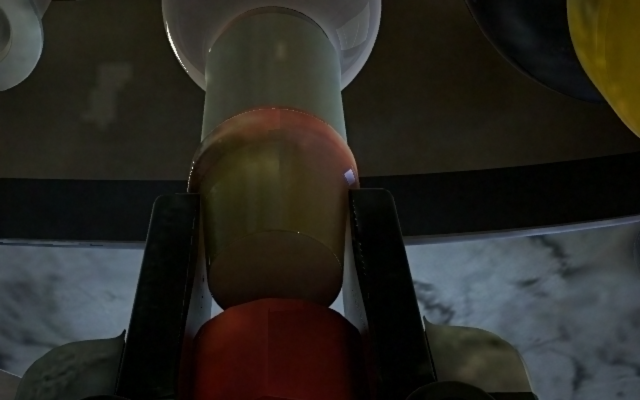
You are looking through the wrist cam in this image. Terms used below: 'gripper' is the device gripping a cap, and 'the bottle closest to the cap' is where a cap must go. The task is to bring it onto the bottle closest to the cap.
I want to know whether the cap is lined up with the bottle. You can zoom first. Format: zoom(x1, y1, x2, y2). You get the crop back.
zoom(170, 160, 410, 400)
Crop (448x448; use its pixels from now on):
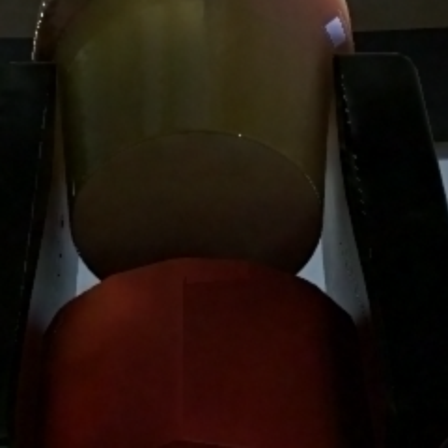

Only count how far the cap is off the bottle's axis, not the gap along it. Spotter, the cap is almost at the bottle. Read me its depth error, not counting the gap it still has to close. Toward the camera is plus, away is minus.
-7 mm

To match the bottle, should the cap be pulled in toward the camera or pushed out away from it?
Pulled in

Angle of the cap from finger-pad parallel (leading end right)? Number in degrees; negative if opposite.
0

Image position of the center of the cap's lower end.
(201, 374)

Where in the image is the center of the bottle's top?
(197, 226)

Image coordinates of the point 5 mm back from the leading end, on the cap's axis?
(202, 432)

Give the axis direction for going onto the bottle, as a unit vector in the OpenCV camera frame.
[-0.05, -0.62, 0.78]

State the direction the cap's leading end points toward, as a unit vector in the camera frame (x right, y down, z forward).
[-0.06, -0.62, 0.78]

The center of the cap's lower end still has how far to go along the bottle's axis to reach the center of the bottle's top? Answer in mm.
7 mm

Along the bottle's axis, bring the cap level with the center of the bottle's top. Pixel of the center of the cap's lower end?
(200, 298)
